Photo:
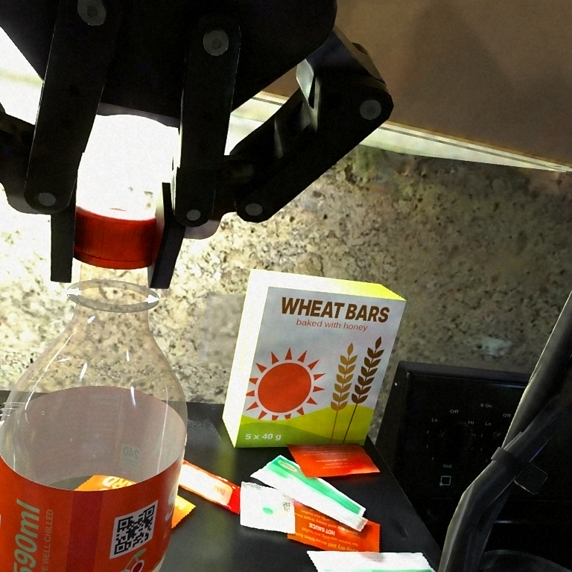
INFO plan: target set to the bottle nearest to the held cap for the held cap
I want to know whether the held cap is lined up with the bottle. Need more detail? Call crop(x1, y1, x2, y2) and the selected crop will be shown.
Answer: crop(10, 180, 220, 390)
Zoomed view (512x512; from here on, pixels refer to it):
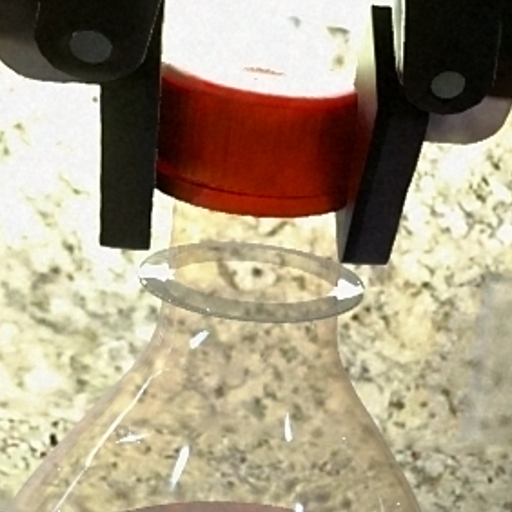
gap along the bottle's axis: 14.1 mm
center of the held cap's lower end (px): (251, 183)
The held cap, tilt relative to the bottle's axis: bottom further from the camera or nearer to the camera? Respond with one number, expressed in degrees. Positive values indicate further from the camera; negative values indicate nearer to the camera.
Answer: 3
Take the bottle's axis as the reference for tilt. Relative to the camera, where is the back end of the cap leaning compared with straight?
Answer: Toward the camera
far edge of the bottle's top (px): (258, 240)
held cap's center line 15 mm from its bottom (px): (262, 87)
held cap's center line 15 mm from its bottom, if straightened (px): (261, 86)
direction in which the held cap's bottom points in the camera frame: [-0.22, 0.92, 0.31]
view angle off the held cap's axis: 72 deg
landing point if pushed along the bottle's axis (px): (242, 272)
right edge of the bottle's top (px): (365, 283)
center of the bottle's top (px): (255, 273)
